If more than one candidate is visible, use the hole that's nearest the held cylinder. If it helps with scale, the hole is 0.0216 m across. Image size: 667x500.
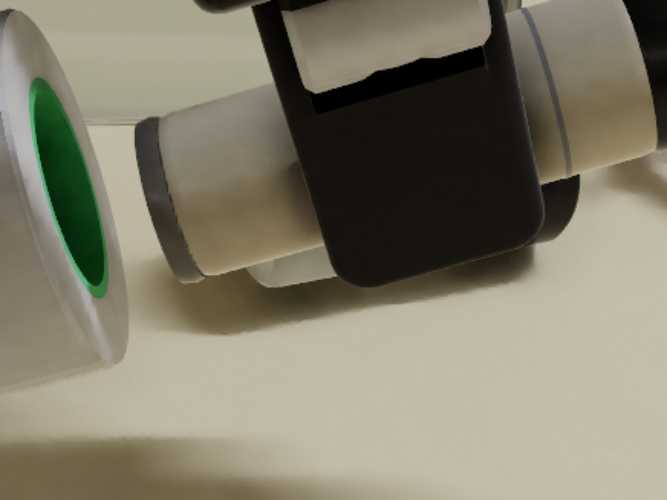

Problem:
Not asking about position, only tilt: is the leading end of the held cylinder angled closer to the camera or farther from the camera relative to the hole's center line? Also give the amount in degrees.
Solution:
1 degree farther

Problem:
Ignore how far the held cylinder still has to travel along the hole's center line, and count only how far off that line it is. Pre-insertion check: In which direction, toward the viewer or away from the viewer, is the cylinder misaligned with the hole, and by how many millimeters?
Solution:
Away from the viewer, 1.7 mm

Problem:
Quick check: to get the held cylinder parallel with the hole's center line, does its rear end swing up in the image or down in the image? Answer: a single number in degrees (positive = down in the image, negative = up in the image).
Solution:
1

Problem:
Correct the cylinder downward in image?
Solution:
No

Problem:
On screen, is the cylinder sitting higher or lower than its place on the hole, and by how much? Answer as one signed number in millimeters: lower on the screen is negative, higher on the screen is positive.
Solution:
-4.1 mm

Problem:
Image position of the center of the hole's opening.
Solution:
[70, 188]

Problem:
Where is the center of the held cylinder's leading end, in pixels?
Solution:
[159, 203]

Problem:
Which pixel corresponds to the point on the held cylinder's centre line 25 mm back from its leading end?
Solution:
[385, 138]

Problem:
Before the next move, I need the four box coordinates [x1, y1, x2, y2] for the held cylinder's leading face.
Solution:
[131, 121, 186, 285]

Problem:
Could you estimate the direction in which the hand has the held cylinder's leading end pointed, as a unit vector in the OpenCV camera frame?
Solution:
[-0.96, 0.26, 0.13]

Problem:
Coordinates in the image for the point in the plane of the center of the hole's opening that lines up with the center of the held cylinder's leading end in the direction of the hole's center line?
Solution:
[84, 224]

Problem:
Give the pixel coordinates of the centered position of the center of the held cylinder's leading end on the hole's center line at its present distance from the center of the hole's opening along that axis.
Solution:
[146, 166]
